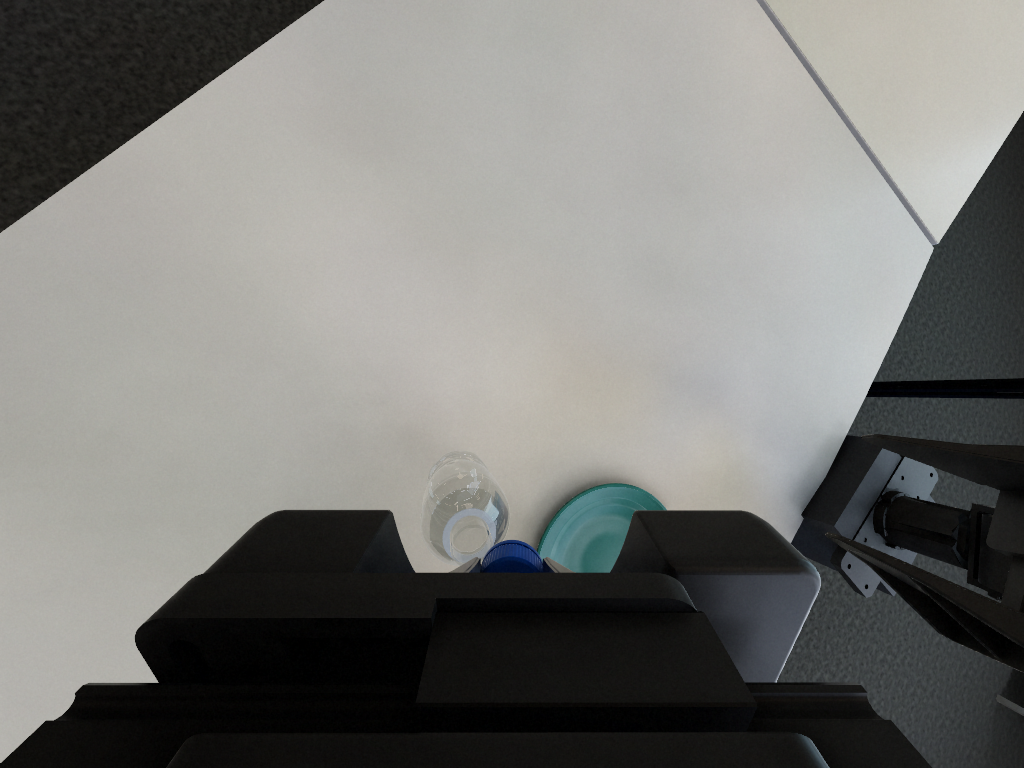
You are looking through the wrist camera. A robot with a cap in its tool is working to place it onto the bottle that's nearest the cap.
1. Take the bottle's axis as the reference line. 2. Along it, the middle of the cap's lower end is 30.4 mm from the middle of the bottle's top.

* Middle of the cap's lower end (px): [512, 571]
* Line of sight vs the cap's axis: 31°
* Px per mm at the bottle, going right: 1.9
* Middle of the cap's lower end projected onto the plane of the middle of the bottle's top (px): [500, 540]
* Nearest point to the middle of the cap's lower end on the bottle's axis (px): [478, 578]
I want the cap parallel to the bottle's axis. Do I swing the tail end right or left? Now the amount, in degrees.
15° right
